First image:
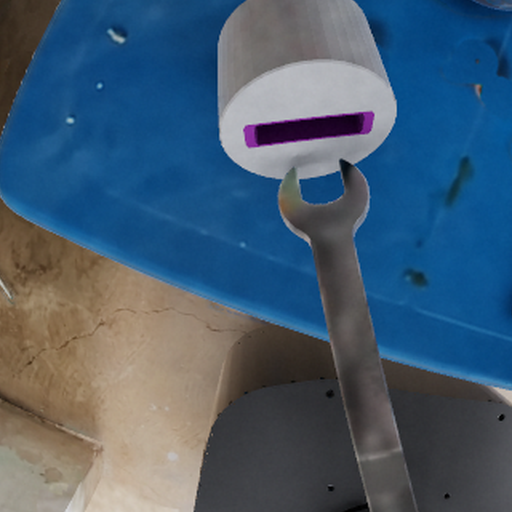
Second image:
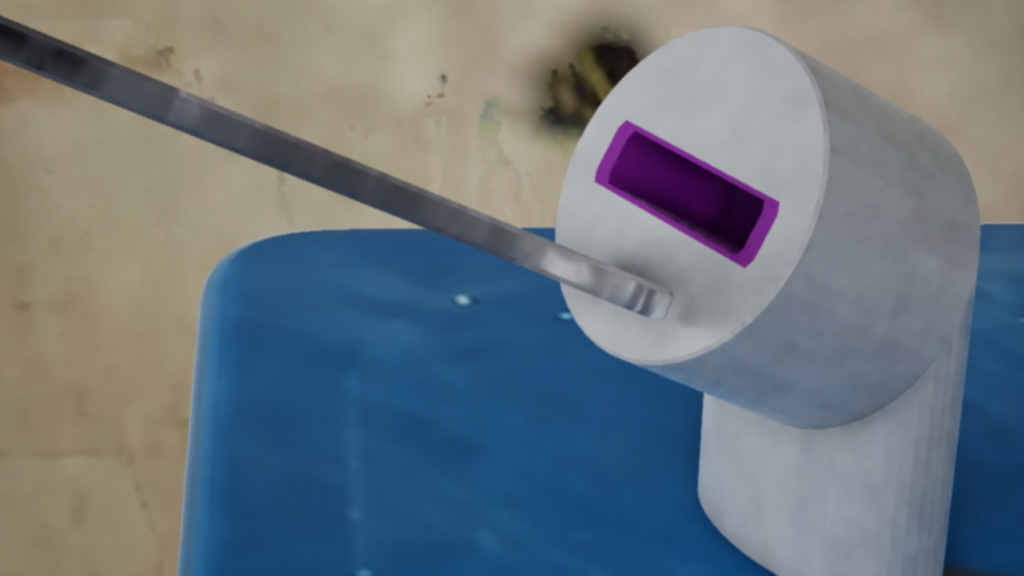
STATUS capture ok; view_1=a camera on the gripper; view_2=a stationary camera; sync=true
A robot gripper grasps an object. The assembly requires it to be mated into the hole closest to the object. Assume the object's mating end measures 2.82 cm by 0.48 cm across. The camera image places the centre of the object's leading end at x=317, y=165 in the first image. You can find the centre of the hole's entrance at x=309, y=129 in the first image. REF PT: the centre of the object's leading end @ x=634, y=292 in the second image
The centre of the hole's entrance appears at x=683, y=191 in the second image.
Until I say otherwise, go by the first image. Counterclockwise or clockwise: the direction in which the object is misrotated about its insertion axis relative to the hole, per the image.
counterclockwise

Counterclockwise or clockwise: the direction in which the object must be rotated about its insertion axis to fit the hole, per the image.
clockwise

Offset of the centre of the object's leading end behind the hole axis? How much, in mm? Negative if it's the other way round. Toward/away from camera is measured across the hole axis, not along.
17

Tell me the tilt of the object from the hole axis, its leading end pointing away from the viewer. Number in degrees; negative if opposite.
-1

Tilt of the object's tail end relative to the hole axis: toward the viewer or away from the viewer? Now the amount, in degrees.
away, 1 degree

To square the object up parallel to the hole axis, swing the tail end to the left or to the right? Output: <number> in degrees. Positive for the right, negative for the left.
1
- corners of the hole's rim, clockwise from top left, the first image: x=253, y=126, x=365, y=113, x=361, y=132, x=255, y=145
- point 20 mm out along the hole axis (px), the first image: x=321, y=186
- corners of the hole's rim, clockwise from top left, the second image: x=632, y=129, x=767, y=202, x=738, y=257, x=605, y=181
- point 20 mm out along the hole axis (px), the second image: x=592, y=147
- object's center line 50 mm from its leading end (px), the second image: x=381, y=190
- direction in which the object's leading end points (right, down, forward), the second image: [0.71, 0.27, 0.65]
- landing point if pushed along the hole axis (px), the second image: x=642, y=296
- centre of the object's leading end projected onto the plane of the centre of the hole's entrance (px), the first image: x=317, y=160
